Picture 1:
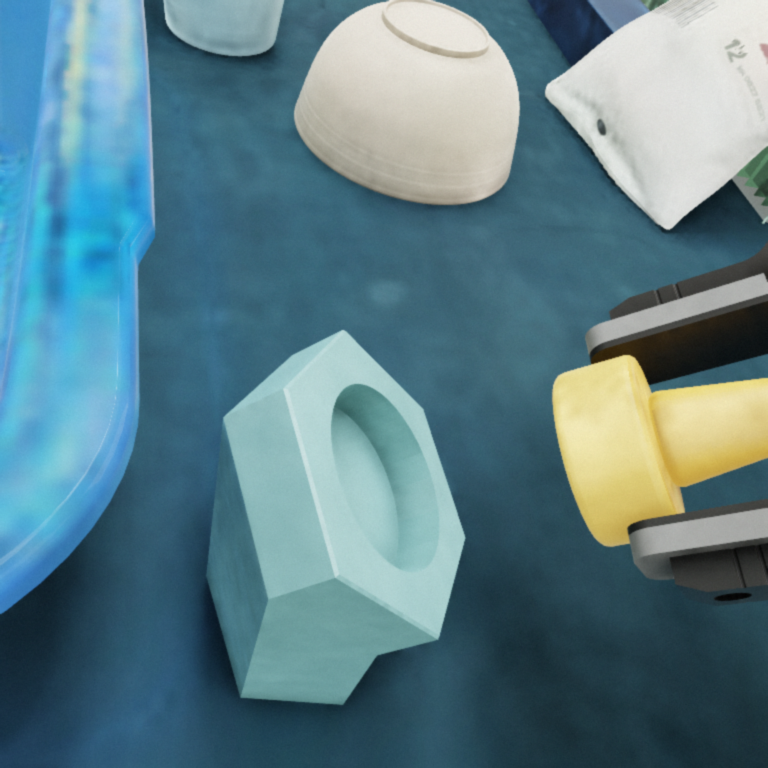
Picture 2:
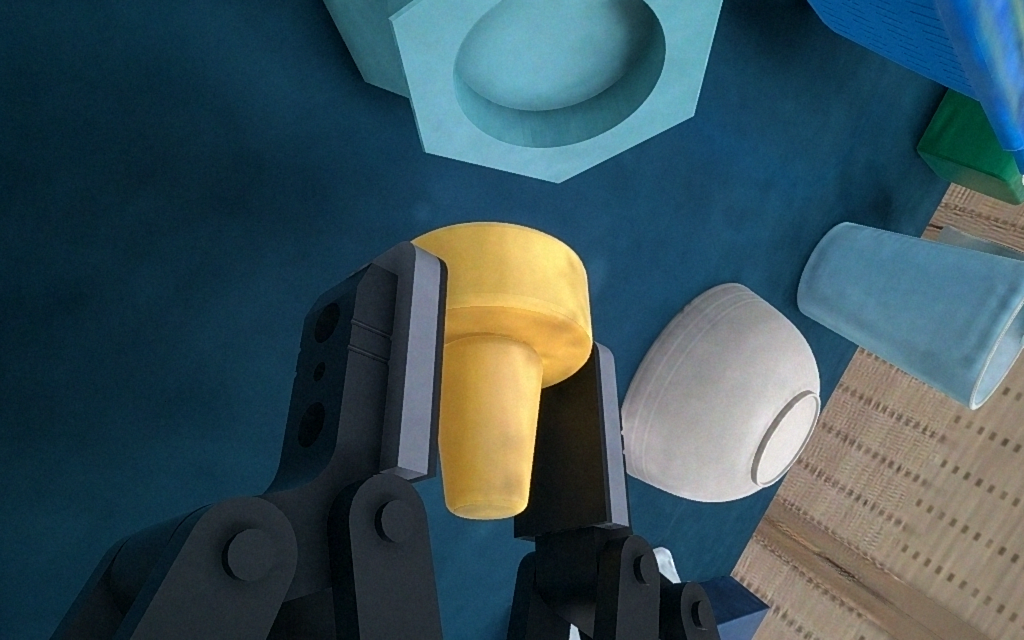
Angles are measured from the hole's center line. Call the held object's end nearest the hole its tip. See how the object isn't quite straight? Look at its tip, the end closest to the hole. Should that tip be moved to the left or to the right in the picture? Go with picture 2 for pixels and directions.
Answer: Left
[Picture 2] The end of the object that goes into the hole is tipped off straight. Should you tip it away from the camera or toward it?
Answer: toward
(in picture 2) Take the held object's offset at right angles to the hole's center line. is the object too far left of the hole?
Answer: yes
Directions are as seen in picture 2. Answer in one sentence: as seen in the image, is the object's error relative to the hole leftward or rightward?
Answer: Its error is leftward.
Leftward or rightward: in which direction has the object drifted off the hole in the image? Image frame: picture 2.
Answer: Leftward
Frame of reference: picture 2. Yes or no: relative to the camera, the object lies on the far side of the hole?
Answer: Yes
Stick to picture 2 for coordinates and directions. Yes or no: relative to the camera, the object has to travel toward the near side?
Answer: Yes
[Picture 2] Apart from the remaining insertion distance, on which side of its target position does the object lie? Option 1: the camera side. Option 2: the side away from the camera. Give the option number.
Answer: 2
